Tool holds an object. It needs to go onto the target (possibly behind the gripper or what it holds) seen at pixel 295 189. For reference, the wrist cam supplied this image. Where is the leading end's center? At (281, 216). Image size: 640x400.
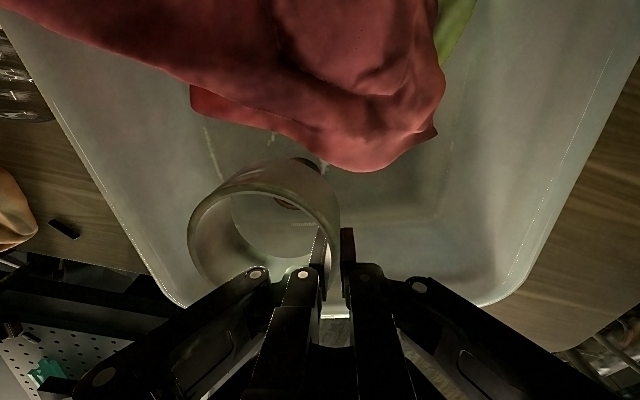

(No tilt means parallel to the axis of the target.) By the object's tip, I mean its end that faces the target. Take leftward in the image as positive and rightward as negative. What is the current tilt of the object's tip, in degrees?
-4°
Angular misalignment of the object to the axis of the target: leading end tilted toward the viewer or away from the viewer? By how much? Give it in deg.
2° away
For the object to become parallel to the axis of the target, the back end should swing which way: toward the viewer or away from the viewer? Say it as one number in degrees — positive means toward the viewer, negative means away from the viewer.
-2
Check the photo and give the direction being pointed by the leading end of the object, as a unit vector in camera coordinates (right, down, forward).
[0.08, -0.44, 0.90]
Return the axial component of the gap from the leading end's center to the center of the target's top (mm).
46.6
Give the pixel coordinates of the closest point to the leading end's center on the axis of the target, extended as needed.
(288, 218)
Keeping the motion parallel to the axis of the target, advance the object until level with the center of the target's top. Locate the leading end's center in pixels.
(289, 187)
